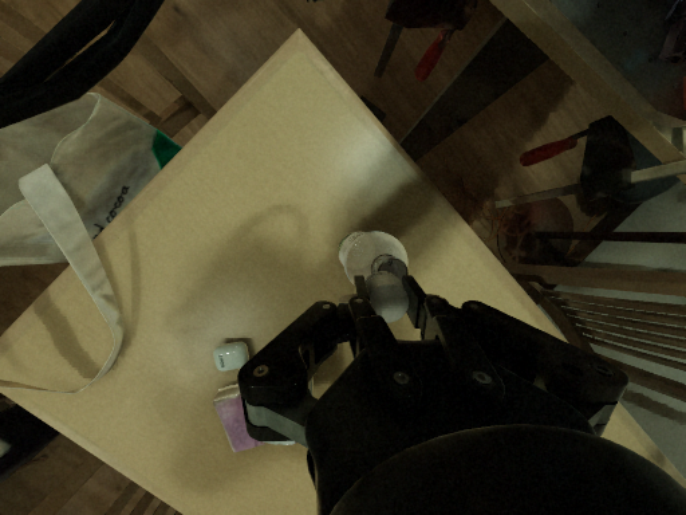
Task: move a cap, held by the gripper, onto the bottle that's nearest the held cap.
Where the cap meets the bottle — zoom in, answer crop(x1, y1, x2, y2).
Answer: crop(320, 220, 460, 360)
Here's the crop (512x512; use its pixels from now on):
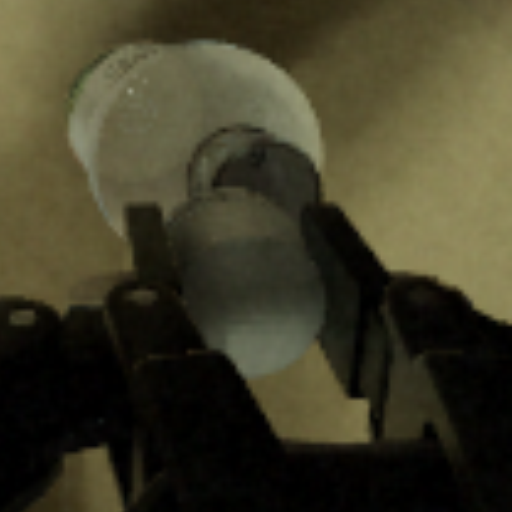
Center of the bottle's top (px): (266, 197)
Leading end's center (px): (225, 260)
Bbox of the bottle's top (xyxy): [209, 139, 322, 253]
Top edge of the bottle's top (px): (268, 139)
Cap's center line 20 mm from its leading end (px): (244, 302)
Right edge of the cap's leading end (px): (301, 260)
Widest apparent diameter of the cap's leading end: 153 px
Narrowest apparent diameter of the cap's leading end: 140 px
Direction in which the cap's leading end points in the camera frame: [-0.01, -0.25, 0.97]
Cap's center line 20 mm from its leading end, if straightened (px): (252, 289)
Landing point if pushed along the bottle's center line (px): (220, 254)
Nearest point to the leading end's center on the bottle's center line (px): (273, 201)
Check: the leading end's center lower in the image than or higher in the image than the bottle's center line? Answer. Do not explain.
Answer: Lower
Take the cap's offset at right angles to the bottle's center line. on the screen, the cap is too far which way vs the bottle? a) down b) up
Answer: a
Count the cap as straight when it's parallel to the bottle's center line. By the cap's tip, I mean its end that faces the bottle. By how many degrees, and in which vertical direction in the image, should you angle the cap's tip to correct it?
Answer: 7.4° down
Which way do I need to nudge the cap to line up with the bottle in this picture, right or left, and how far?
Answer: Right, 10.0 mm
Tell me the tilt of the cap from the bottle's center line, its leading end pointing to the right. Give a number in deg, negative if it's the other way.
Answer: 4.1
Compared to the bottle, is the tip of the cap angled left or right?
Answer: Right.
